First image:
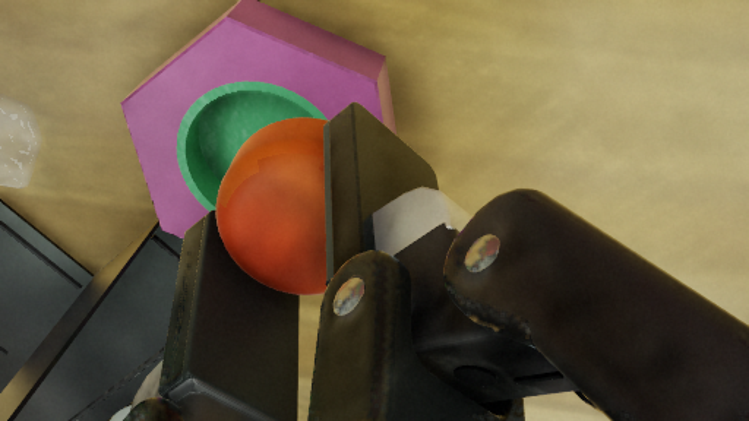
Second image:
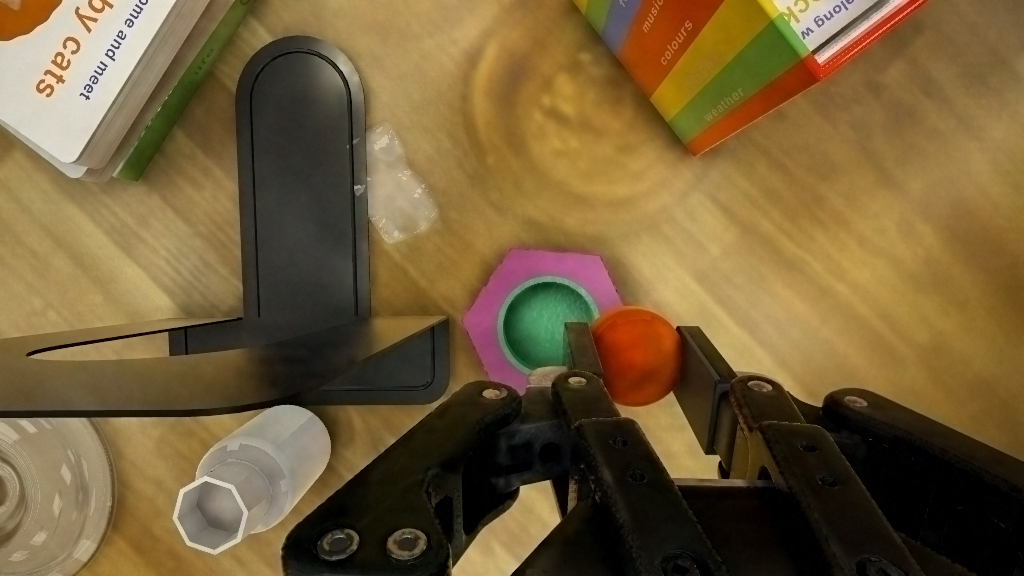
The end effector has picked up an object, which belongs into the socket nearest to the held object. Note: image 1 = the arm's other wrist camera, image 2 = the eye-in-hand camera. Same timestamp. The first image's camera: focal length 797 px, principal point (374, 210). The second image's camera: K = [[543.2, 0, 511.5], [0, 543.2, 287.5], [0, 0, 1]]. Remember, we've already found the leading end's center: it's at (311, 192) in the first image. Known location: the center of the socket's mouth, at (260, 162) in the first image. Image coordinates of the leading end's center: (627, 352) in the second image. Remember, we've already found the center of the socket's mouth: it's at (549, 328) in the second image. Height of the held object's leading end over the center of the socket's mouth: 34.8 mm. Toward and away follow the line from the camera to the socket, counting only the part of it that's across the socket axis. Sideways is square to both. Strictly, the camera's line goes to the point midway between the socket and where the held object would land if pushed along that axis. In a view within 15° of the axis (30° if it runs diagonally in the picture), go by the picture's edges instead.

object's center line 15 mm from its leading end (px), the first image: (296, 236)
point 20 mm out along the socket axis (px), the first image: (236, 207)
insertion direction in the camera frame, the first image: [0.13, -0.52, 0.85]
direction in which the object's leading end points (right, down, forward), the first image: [0.09, -0.50, 0.86]
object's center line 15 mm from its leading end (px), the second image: (639, 361)
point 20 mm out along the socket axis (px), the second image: (551, 335)
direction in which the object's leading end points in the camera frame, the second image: [-0.02, -0.07, 1.00]
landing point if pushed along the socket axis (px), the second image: (611, 336)
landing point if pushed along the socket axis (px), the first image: (343, 112)
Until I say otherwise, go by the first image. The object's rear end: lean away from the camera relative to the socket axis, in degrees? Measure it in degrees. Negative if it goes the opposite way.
-2
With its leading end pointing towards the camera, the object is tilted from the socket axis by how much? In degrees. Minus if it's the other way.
-2
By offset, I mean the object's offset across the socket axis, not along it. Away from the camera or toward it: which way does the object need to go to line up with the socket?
away
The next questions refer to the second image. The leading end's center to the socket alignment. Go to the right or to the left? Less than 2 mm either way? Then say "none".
left
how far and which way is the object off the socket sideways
23.5 mm right
